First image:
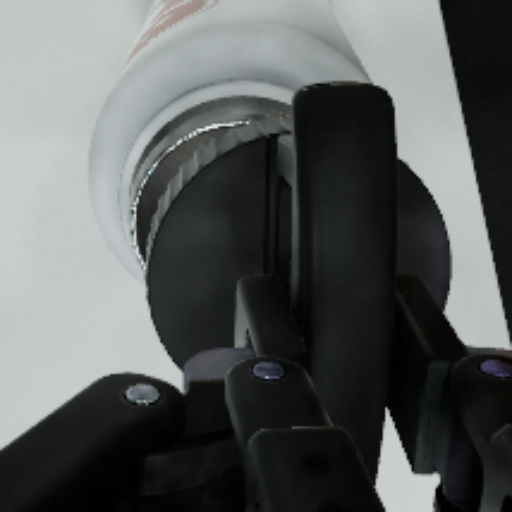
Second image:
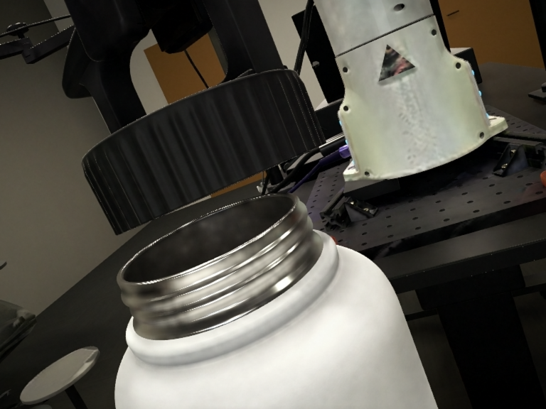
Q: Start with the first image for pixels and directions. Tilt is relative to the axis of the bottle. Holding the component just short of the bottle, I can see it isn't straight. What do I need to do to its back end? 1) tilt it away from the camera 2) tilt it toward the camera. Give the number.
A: 1

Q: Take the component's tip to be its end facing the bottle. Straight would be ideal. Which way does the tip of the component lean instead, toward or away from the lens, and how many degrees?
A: Away from the lens, 6.3°

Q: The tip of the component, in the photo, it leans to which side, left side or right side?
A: left

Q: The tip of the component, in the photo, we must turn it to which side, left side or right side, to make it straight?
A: right

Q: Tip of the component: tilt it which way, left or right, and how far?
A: 6.3° to the right

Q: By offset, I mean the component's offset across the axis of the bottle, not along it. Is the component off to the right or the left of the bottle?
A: It's off to the right.

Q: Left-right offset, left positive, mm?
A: -11 mm

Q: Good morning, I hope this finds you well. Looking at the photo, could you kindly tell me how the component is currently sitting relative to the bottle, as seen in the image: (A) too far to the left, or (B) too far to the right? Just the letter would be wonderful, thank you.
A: B

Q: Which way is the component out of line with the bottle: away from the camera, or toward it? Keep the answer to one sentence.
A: It is out of line away from the camera.

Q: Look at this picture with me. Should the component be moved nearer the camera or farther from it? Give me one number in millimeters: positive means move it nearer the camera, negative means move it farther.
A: +3 mm
